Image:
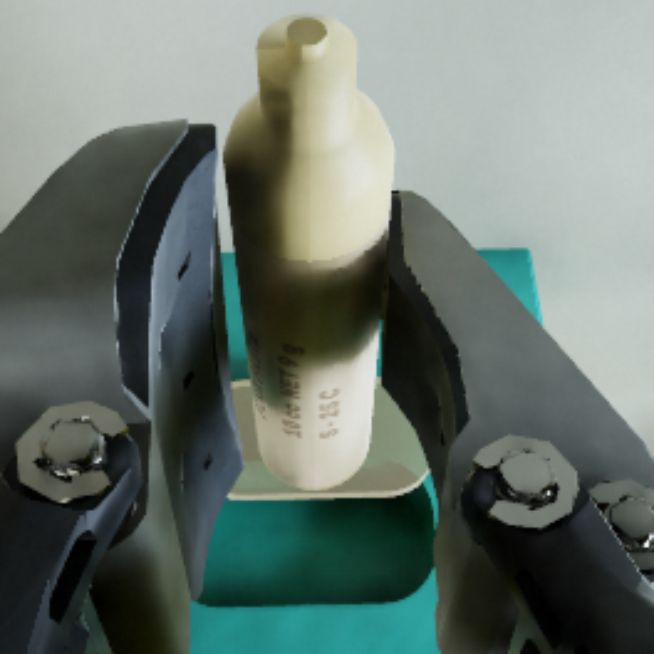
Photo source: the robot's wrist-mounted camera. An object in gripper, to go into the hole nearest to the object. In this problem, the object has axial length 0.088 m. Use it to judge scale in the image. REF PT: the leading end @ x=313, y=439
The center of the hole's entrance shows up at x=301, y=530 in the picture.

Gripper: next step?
Shift the object 2.5 mm left and 14.9 mm towards the camera. Then push it straight in.
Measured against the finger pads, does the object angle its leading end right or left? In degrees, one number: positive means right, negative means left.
0
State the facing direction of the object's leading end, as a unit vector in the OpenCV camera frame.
[0.00, 0.57, 0.82]
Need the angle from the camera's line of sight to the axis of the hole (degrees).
20
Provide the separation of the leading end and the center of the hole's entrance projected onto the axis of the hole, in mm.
1.0
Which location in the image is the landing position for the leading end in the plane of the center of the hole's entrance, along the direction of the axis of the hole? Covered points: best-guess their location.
x=313, y=442
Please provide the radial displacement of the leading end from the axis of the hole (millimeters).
15.1
